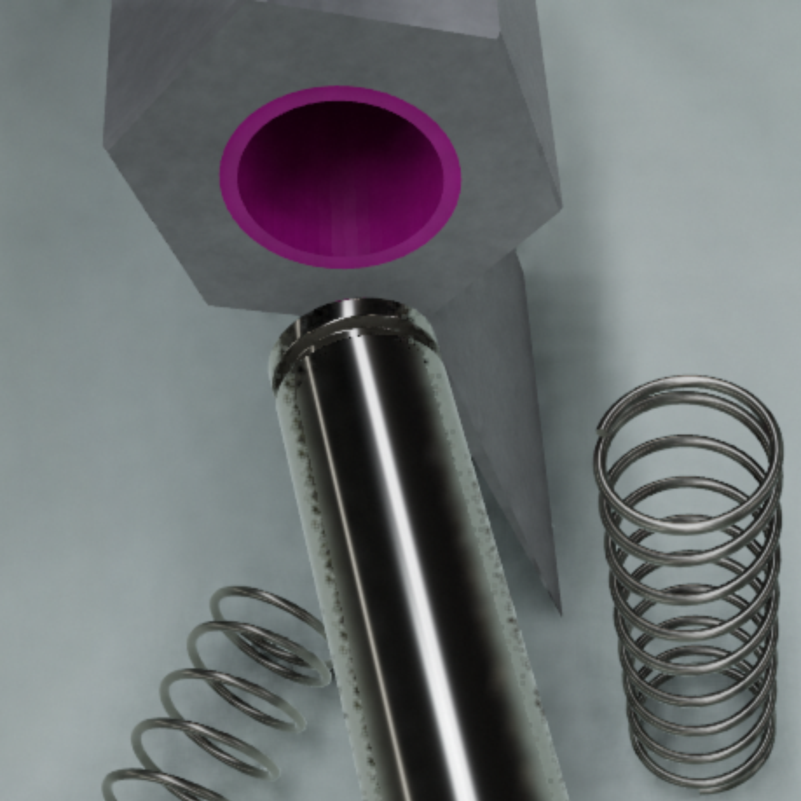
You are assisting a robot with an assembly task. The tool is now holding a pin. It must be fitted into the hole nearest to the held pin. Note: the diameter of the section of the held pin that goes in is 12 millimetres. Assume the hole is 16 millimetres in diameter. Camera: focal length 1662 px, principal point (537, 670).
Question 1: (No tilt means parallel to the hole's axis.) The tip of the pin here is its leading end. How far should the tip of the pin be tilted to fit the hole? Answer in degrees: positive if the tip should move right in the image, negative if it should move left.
+9°
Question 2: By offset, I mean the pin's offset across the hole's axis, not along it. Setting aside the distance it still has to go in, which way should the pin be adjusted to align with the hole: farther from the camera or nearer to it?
Farther
